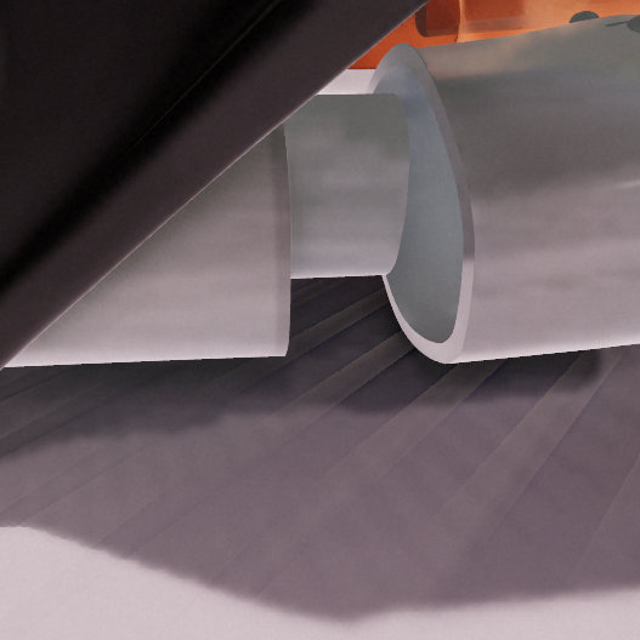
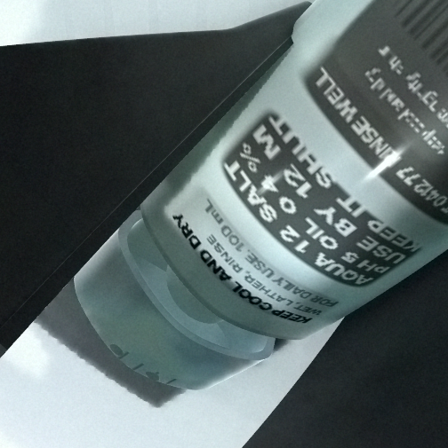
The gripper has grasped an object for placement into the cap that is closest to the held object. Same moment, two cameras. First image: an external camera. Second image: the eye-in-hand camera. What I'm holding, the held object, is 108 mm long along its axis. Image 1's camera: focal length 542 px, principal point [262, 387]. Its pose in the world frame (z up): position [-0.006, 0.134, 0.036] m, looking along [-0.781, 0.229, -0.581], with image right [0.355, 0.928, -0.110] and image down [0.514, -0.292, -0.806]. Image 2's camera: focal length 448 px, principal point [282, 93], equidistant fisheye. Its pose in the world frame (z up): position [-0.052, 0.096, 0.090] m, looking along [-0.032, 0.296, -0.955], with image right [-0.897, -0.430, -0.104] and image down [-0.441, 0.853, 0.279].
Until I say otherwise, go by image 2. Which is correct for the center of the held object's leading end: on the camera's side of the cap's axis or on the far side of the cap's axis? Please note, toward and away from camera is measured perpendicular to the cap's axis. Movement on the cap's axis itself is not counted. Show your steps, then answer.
Image 2: leading end at [201, 286], cap at [201, 287]
Image 1: leading end at [385, 189], cap at [402, 203]
Let g be the gap along the axis, d the offset away from image 2's camera, and s the offset downward in image 2
s ≈ -0.4 mm
In image 2 it looks 0.2 mm out along the axis: 0.77 g + 0.64 d = 0.2
In image 1 it looks -1.7 mm across the axis (down is positive): 0.77 d - 0.64 s = -1.7
Solving: g = 2.4 mm, d = -2.5 mm
So: Camera's side
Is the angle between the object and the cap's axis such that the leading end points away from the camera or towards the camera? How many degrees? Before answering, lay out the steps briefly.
Leading end at [201, 286]
50 mm back along its center line: [375, 146]
If it were straight, that would be at [381, 141]
The difference has a component of 6.0 px towards the camera
At about 1.1 px/mm, that's 6.0 / 1.1 = 5.5 mm
Its tail end leans asin(5.5 / 50) = 6° that way, so its leading end points away from the camera
So: 6° away
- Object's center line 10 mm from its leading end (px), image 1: [292, 192]
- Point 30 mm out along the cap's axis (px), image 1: [136, 236]
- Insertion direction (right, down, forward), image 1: [0.99, -0.12, -0.04]
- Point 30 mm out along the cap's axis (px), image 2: [296, 214]
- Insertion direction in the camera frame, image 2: [-0.69, 0.67, 0.27]
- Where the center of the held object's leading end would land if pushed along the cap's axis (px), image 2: [194, 290]
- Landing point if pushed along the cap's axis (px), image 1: [405, 186]
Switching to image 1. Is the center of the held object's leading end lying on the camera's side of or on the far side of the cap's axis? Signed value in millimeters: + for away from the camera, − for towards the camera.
-1.8
